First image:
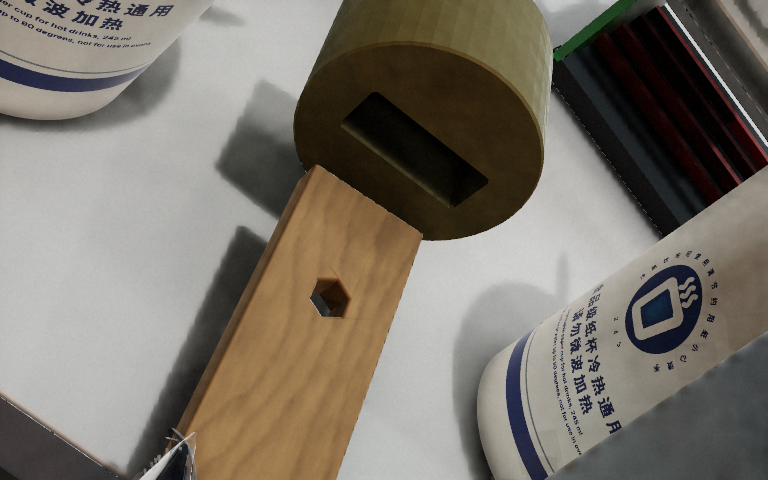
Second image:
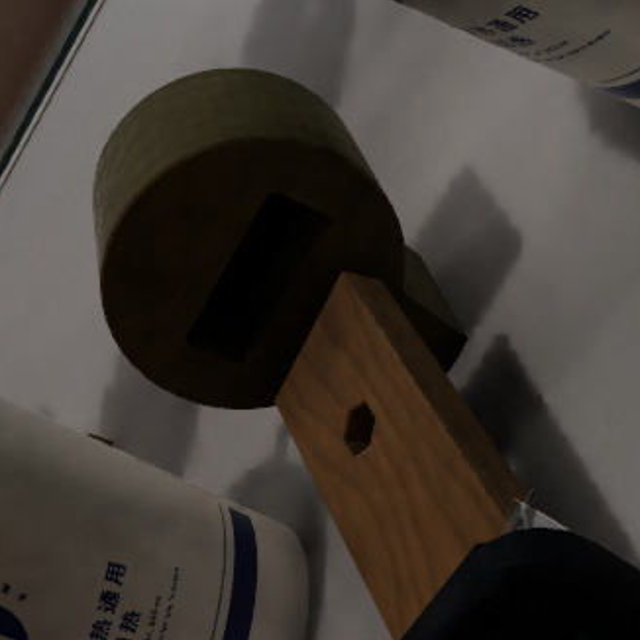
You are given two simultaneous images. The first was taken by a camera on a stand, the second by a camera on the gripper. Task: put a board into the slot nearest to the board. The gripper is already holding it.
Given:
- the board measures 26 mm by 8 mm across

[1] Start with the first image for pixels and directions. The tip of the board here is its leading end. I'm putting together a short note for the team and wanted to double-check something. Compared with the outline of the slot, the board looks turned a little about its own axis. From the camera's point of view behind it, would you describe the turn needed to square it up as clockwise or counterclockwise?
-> Clockwise
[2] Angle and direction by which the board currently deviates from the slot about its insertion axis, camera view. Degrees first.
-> 4.5° counterclockwise
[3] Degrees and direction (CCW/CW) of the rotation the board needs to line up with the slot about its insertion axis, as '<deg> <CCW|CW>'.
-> 4.5 CW
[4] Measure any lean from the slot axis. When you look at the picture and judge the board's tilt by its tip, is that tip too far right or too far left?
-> The tip is too far right.
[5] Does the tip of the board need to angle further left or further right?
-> Further left
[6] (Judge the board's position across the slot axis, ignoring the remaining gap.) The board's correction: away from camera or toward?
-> Toward the camera.
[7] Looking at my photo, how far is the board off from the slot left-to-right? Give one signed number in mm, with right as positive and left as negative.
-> -7.1 mm
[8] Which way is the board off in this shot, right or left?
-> It's off to the left.
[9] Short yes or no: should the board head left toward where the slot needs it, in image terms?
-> No
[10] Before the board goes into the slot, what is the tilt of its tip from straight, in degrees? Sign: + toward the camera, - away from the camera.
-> +8.2°
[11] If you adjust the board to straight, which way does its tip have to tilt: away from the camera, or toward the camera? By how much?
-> Away from the camera, 8.2 degrees
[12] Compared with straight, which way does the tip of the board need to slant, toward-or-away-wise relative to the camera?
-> Away from the camera
